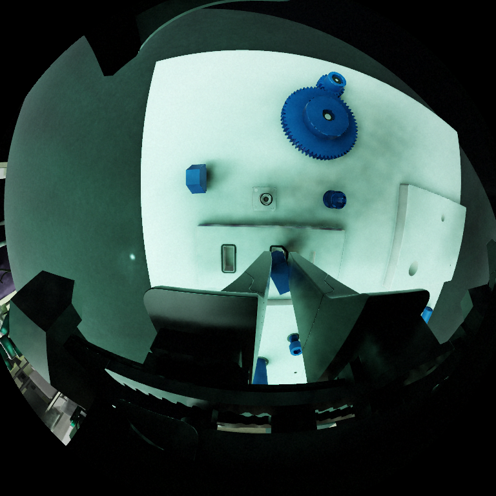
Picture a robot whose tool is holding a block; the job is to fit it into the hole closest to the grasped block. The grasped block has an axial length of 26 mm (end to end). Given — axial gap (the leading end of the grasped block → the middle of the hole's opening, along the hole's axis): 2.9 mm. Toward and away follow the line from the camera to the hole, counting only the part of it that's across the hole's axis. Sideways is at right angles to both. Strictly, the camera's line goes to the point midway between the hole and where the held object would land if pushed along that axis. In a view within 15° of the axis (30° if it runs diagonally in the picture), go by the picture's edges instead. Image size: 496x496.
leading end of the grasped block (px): (279, 260)
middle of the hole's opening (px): (278, 259)
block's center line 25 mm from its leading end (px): (282, 278)
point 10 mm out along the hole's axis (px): (280, 264)
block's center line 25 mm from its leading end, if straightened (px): (285, 274)
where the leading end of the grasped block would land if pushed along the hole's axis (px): (278, 259)
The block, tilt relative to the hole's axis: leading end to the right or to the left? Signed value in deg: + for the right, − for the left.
6
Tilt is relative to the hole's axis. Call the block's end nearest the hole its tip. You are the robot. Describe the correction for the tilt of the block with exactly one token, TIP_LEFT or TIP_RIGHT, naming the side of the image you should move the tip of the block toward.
TIP_LEFT
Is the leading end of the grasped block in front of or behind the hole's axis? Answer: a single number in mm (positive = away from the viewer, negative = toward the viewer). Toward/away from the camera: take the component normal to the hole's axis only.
0
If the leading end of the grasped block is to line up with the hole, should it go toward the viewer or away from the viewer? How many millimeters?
0 mm
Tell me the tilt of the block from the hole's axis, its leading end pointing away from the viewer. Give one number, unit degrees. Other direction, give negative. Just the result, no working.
-3
